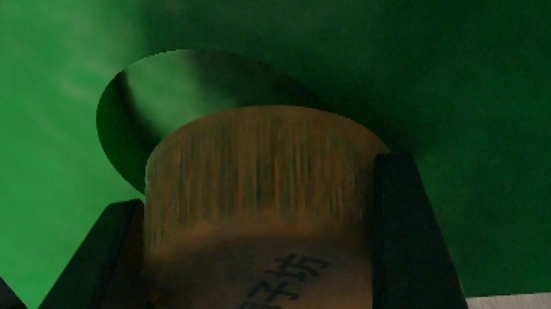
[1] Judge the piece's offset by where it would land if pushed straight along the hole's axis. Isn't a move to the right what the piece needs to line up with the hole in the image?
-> No

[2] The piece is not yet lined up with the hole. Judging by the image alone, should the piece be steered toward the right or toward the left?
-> Toward the left

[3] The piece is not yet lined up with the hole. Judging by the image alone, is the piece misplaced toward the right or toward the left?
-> Toward the right

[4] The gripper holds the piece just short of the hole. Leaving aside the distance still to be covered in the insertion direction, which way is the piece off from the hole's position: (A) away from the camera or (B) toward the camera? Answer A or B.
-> B

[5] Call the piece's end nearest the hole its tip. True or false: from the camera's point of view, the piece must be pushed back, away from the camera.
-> True

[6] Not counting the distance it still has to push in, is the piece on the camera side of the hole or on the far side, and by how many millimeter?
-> On the camera side, 2.8 mm.

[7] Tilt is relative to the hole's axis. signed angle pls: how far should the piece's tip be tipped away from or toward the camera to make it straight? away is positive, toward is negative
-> +8.4°

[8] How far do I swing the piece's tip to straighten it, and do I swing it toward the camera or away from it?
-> 8.4°, away from the camera

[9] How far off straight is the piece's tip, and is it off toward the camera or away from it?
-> 8.4°, toward the camera

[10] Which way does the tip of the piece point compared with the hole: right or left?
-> Left

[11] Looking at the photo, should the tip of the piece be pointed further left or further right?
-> It should be pointed further right.
